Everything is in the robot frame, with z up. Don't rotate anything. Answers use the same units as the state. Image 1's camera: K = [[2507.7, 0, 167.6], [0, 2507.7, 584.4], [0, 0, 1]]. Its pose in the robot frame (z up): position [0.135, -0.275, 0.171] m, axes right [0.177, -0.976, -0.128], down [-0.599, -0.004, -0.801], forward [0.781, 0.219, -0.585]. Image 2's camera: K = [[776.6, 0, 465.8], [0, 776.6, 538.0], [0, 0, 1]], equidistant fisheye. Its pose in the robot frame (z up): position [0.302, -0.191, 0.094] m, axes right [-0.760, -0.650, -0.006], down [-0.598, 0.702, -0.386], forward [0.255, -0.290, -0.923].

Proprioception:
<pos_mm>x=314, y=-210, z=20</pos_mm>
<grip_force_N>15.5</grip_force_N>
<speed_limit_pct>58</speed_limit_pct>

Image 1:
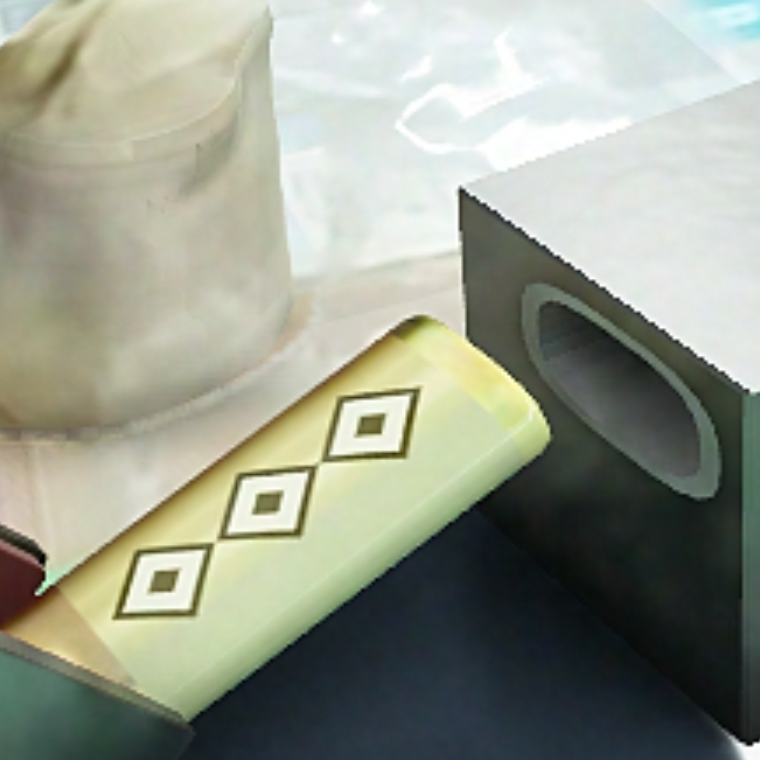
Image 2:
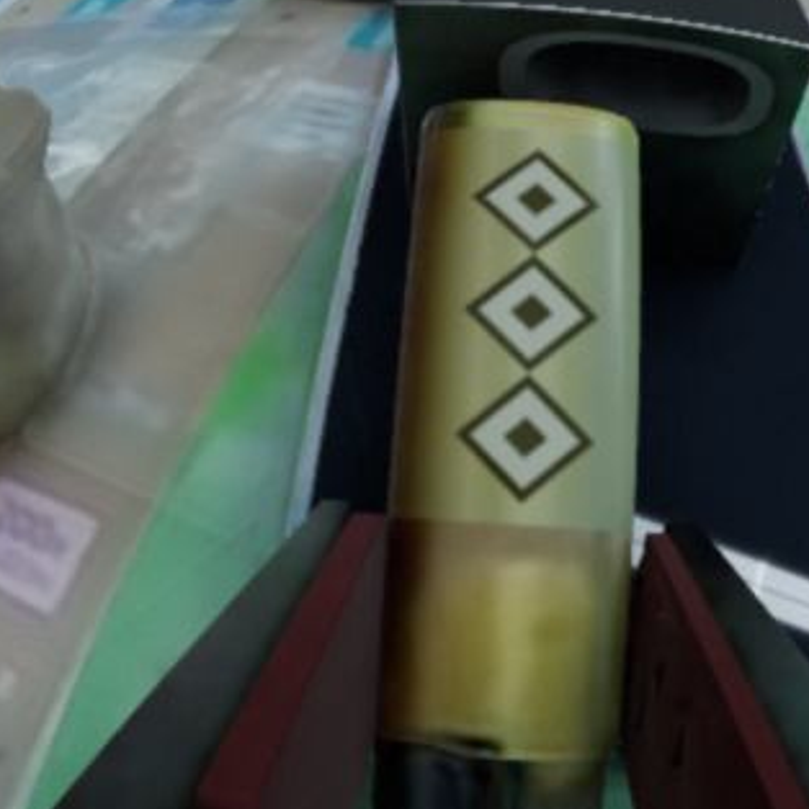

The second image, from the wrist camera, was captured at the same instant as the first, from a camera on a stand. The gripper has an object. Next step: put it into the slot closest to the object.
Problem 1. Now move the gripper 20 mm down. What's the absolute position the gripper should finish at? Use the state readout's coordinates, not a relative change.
x=314, y=-210, z=0

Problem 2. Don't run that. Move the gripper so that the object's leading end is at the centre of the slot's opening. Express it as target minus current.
x=-6, y=-13, z=2
